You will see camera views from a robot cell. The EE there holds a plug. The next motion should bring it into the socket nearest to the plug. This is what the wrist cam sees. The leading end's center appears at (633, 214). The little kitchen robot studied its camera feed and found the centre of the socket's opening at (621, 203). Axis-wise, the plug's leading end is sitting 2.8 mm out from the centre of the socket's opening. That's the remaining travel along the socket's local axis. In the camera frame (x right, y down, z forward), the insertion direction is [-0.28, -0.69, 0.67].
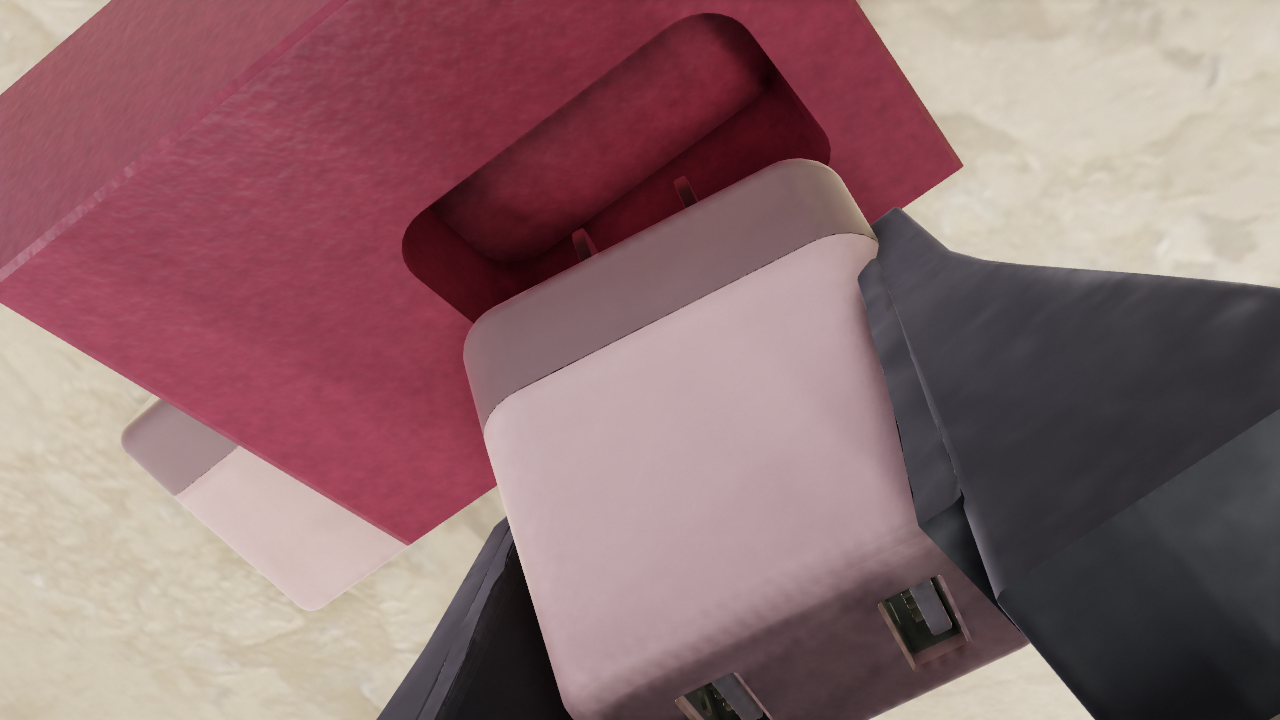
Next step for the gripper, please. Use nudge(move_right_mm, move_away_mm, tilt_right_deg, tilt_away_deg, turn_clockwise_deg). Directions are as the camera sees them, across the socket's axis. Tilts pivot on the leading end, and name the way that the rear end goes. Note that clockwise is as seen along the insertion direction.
nudge(-0.8, 0.3, 1, 0, -11)
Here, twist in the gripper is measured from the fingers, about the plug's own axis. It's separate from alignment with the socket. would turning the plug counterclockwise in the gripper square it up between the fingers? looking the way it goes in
yes
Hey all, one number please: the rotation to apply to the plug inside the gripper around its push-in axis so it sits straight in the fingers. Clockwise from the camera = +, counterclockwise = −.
-16°
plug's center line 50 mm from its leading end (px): (781, 562)
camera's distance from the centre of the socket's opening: 16.4 cm
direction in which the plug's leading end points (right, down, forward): [-0.26, -0.68, 0.68]
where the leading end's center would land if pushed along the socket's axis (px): (627, 199)
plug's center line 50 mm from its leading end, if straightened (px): (787, 562)
